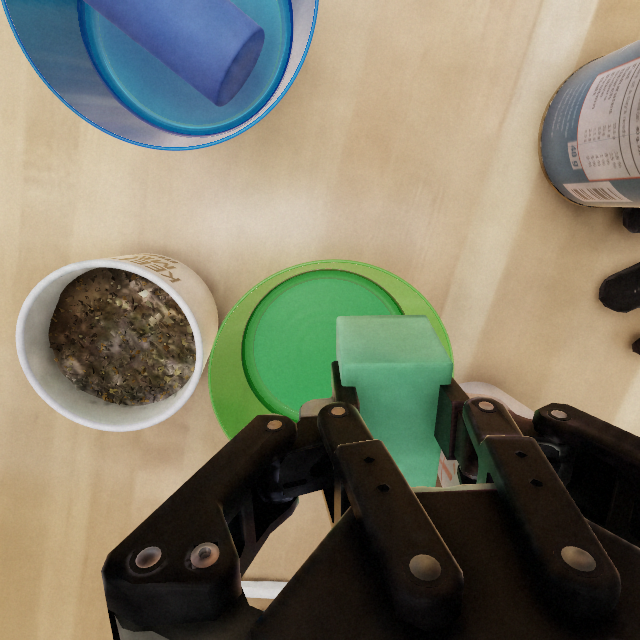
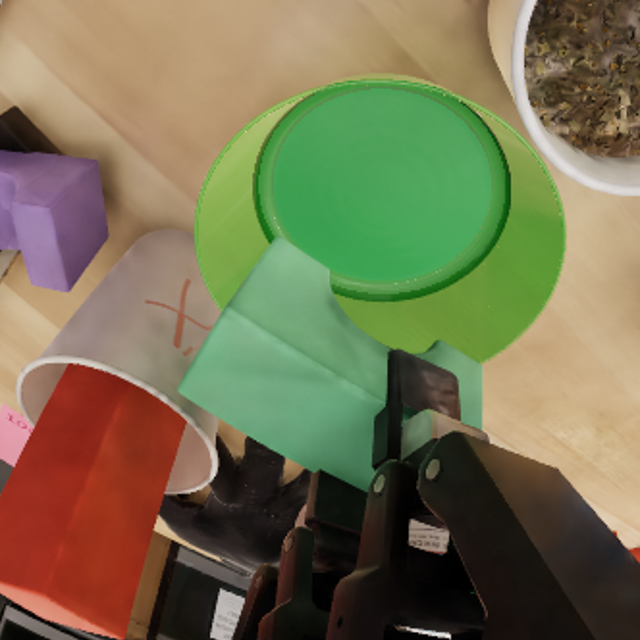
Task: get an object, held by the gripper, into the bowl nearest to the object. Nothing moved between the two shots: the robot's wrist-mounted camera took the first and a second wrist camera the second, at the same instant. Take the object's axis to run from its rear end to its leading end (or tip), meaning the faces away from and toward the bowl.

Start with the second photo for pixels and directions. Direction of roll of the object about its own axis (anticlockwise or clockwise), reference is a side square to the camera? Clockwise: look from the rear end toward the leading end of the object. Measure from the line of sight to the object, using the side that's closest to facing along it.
Clockwise
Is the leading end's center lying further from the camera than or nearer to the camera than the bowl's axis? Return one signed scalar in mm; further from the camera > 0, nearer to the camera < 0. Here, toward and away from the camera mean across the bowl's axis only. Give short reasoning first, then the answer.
The second photo: leading end at (353, 341), bowl at (378, 265)
The first photo: leading end at (377, 389), bowl at (332, 382)
Let g be the gap along the axis, d the offset away from the second photo's camera, and s the offset to the right in the second photo
s ≈ -6.4 mm
In the second photo it looks 23.8 mm out along the axis: 0.6 g + 0.8 d + 0.03 s = 23.8
In the first photo it looks 19.1 mm across the axis (right is positive): 0.94 d - 0.35 s = 19.1
Solving: g = 16.1 mm, d = 17.9 mm
Answer: +17.9
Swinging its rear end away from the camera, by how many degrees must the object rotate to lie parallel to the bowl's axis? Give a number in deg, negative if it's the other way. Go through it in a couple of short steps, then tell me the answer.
Leading end at (353, 341)
30 mm back along its center line: (332, 408)
If it were straight, that would be at (346, 418)
The difference has a component of 7.2 px nearer to the camera
At about 2.2 px/mm, that's 7.2 / 2.2 = 3.3 mm
Its rear end leans asin(3.3 / 30) = 6° that way, so its leading end points further from the camera
Answer: +6
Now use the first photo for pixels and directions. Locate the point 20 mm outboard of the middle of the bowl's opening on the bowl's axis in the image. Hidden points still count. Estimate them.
(335, 401)
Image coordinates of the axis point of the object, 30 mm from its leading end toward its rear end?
(387, 435)
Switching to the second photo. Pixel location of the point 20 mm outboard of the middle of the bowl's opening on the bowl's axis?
(377, 308)
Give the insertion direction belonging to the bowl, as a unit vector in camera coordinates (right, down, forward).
[0.01, -0.53, 0.85]
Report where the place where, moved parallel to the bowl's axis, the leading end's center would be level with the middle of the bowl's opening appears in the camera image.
(356, 307)
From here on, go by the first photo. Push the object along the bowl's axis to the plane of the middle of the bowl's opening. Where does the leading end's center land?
(371, 375)
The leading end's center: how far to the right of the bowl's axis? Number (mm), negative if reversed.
+19.0
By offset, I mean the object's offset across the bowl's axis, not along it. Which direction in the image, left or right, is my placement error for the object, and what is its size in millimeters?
Right, 19.0 mm
